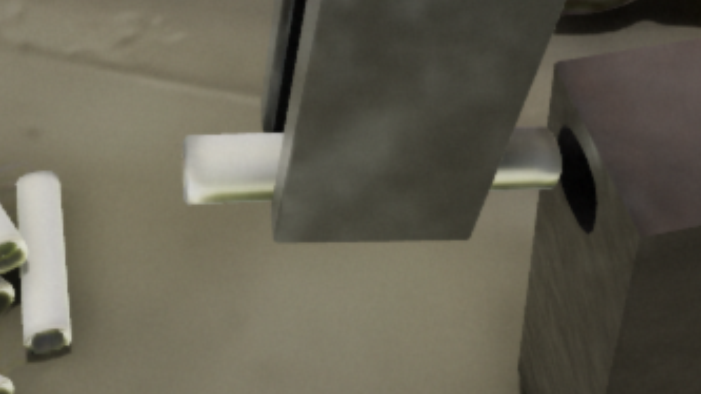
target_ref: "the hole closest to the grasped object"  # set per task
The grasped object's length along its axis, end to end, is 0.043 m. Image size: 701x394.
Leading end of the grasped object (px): [551, 156]
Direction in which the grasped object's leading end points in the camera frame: [0.96, -0.01, 0.27]
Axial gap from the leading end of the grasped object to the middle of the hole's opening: 3.4 mm
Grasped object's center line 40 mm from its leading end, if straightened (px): [211, 218]
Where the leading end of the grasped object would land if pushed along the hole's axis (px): [578, 151]
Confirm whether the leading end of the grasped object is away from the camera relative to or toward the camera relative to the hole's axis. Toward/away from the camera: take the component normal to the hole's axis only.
Toward
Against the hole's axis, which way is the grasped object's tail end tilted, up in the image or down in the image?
Up
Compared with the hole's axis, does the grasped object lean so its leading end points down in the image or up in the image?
Down
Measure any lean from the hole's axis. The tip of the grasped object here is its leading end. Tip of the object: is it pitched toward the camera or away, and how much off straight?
Away, 5°
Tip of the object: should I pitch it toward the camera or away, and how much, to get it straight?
Toward, 5°
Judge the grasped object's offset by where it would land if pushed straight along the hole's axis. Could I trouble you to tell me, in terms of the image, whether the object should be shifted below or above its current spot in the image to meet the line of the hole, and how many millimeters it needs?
Below, 3.1 mm
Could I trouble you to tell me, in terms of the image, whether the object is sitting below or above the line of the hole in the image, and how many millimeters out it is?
Above, 3.1 mm
